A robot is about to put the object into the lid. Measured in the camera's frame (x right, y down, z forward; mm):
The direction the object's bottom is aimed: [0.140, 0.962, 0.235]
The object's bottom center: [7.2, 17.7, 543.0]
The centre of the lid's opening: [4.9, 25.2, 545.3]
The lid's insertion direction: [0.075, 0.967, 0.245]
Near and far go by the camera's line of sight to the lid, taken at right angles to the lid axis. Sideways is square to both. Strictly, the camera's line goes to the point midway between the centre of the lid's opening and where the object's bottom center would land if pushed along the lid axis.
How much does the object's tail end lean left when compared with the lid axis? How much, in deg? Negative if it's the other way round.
+4

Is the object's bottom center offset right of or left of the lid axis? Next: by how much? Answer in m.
right, 0.0028 m

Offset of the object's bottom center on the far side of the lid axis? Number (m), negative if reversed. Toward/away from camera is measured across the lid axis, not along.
-0.0005

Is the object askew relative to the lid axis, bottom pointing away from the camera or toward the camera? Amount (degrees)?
toward, 1 deg
